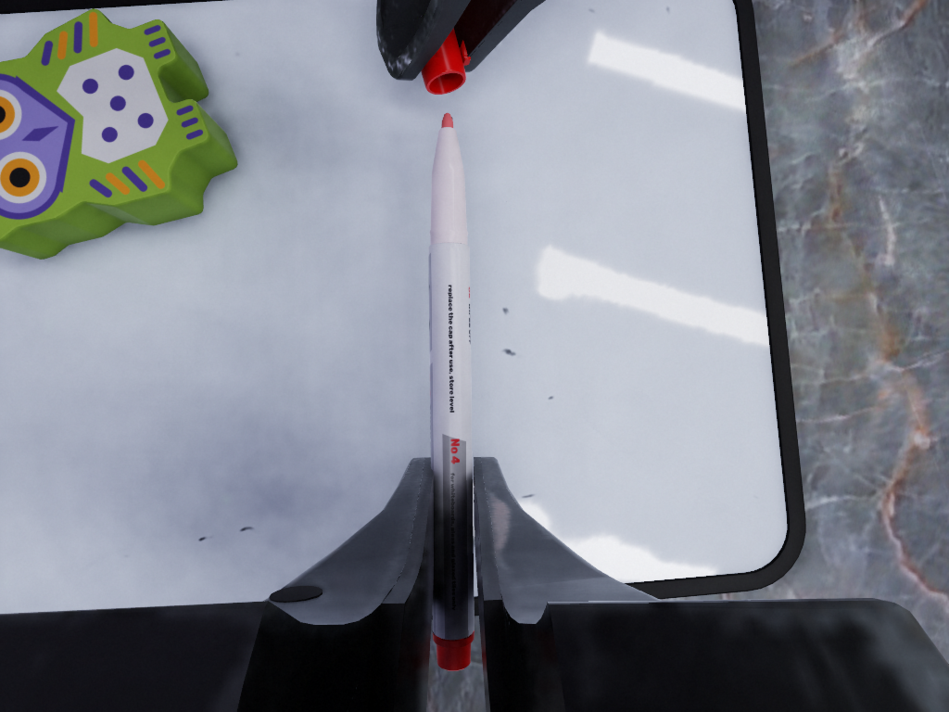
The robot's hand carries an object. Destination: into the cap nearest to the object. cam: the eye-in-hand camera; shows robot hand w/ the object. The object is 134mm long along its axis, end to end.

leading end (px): (447, 113)
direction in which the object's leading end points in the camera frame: [-0.01, -1.00, 0.01]
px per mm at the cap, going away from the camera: 2.0
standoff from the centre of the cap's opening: 9 mm
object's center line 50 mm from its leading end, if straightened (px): (501, 310)
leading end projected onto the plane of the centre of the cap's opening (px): (438, 79)
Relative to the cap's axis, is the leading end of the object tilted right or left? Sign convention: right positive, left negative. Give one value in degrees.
14
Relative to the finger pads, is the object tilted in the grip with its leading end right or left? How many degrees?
right, 1°
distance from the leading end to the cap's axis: 3 mm
